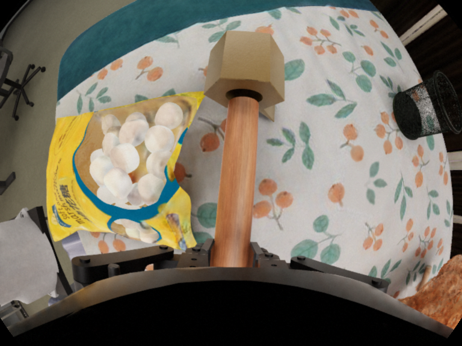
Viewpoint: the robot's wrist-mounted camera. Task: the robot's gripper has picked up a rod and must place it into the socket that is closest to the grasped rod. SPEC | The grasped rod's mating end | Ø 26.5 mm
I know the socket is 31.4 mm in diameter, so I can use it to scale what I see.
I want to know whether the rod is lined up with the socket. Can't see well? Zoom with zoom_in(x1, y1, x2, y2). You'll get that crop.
zoom_in(160, 60, 330, 230)
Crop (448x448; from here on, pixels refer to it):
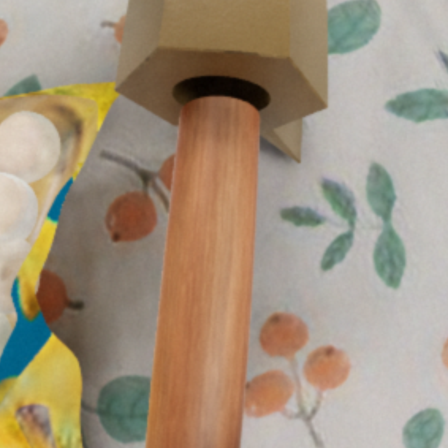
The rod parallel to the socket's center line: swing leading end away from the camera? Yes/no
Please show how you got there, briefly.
If it were straight, the rod would be seen about 68° from end-on
It's seen about 61° from end-on
Its tail end leans 68 - 61 = 7° toward the camera, so its leading end points away from the camera
=> no
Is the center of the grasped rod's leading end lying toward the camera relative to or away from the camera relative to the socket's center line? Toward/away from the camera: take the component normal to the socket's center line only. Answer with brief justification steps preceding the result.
Leading end at (220, 115), socket at (221, 97)
Gap along the axis ≈ 4.3 mm
Pushed straight in, it lands at (221, 103)
Its miss has a component of 6.6 px away from the camera
Scale that way ≈ 1.22 px/mm
Offset = 6.6 / 1.22 = 5.4 mm
=> away
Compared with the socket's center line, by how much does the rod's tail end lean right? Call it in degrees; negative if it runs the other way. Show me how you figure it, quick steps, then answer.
Leading end at (220, 115)
50 mm back along its center line: (209, 264)
If it were straight, that would be at (208, 266)
The difference has a component of 1.3 px right
At about 3.29 px/mm, that's 1.3 / 3.29 = 0.4 mm
Its tail end leans asin(0.4 / 50) = 0° that way
=> 0
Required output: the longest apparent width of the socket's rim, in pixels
99
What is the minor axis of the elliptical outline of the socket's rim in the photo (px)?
39
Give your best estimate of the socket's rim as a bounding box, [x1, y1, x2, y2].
[171, 75, 270, 115]
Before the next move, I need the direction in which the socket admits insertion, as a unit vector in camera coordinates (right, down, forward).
[0.09, -1.00, 0.02]
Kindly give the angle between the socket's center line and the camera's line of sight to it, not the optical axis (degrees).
66
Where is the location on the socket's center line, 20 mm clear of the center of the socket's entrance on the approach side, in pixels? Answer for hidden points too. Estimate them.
(216, 155)
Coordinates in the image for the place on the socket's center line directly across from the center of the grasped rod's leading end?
(220, 109)
